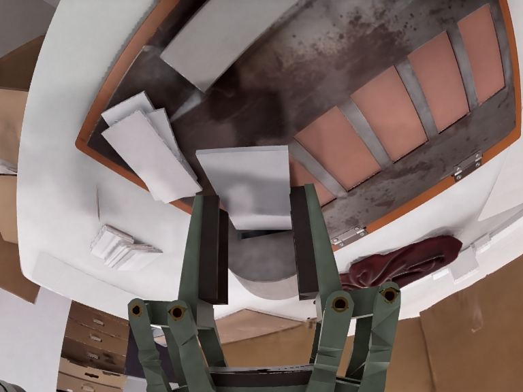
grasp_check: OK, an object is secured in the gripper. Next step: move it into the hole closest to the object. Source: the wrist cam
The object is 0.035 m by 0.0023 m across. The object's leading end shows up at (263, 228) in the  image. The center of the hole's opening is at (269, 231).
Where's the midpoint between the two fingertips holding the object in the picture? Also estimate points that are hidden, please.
(256, 202)

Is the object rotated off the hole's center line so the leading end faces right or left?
Left

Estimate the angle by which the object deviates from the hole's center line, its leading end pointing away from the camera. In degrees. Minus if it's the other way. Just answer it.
13.2

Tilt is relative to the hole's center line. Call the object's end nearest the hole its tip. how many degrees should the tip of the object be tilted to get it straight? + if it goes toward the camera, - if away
+13.2°

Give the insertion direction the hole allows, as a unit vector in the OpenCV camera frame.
[0.23, 0.65, 0.72]

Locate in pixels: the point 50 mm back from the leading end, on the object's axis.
(250, 185)

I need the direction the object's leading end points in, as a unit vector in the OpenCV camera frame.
[0.12, 0.49, 0.86]

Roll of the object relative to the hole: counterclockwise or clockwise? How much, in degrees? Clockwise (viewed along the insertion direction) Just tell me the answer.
Clockwise, 8.7 degrees

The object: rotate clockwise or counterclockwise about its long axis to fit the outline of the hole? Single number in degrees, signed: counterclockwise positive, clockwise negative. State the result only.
8.7

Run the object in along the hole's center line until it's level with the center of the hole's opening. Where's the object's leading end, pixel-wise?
(265, 232)

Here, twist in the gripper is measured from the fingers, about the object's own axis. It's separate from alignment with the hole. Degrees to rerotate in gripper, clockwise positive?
-5.8°

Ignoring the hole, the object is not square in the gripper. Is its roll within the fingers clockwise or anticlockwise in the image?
Clockwise

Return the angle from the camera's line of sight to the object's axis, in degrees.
23.5 degrees

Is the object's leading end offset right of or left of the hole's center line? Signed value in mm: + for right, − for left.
-2.6

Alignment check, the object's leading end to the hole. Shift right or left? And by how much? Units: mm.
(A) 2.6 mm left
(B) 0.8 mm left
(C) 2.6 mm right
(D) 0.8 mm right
C

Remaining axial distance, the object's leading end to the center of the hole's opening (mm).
5.0 mm

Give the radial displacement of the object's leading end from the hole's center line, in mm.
2.6 mm
